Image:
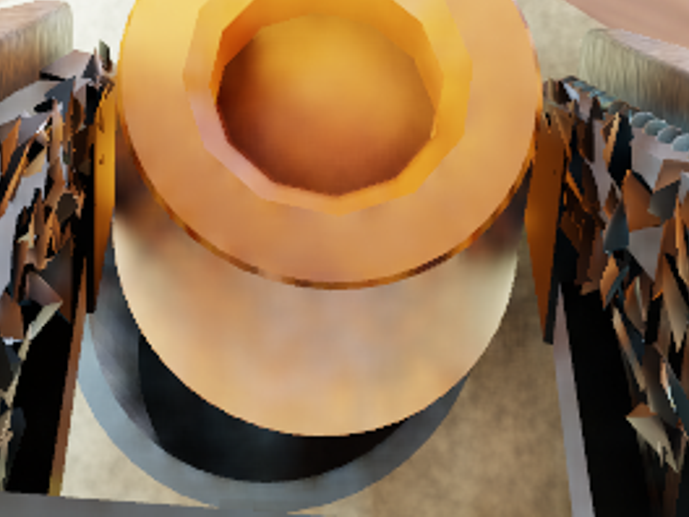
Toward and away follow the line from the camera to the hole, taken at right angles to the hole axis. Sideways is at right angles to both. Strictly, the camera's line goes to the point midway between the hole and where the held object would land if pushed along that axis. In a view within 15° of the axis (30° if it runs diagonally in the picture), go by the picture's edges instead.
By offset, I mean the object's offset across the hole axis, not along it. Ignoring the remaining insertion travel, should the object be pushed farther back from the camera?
Yes.
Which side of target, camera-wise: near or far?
Near.
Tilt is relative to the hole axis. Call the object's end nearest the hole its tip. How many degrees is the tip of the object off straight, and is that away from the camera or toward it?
8°, away from the camera
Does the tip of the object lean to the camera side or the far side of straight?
It leans to the far side, by 8°.
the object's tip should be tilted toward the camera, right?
yes
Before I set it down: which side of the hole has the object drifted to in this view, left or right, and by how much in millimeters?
Right, 5.1 millimeters
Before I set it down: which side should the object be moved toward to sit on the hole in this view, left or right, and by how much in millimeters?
Left, 5.1 millimeters
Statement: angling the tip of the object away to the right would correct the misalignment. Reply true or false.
true
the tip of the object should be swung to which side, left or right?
right
